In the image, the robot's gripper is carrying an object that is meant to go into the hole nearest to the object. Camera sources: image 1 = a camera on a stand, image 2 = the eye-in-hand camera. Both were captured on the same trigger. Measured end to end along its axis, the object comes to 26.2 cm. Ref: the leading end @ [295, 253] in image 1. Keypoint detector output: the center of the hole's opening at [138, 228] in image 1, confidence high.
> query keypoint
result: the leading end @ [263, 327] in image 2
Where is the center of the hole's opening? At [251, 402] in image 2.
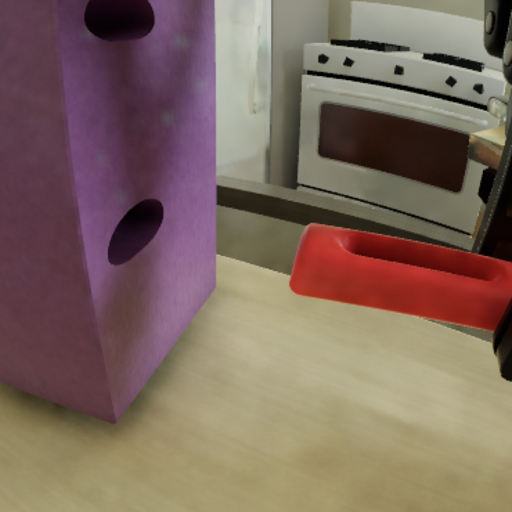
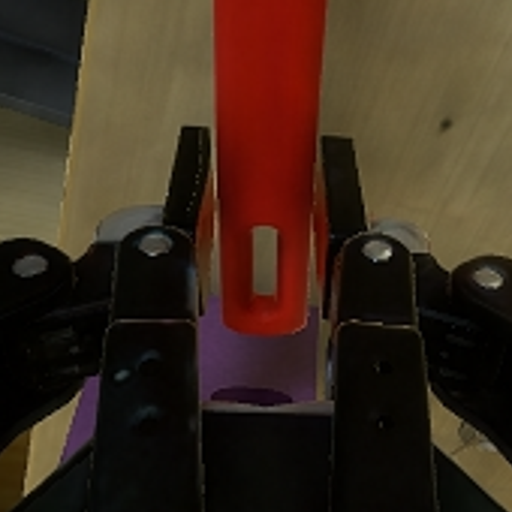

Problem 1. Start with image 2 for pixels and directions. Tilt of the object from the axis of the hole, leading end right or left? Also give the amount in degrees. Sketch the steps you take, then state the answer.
Leading end at [263, 327]
50 mm back along its center line: [268, 169]
If it were straight, that would be at [282, 170]
The difference has a component of 13.7 px left
At about 4.71 px/mm, that's 13.7 / 4.71 = 2.9 mm
Its tail end leans asin(2.9 / 50) = 3° that way, so its leading end points right
Answer: 3° right
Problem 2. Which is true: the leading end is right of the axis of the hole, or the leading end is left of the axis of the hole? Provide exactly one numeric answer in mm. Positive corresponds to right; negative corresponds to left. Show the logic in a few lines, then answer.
Leading end at [263, 327], hole at [251, 402]
Gap along the axis ≈ 32.3 mm
Pushed straight in, it lands at [254, 404]
Its miss has a component of 2.8 px right
Scale that way ≈ 3.58 px/mm
Offset = 2.8 / 3.58 = 0.8 mm
Answer: 0.8
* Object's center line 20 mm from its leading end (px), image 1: [405, 272]
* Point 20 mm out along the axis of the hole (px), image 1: [231, 242]
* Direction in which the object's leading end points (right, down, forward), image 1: [-0.94, -0.18, 0.28]
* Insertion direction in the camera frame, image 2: [-0.16, 0.76, 0.62]
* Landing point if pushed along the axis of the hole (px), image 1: [136, 227]
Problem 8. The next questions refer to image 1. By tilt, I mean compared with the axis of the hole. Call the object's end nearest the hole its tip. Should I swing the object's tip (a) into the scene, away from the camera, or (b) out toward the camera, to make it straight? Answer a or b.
a
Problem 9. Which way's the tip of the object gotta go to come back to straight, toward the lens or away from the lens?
Away
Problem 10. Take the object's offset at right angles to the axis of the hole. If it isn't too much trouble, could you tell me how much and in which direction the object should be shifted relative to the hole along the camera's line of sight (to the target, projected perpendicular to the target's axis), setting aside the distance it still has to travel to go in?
0.9 mm away from the camera
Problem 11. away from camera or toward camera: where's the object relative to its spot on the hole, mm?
toward camera, 0.9 mm
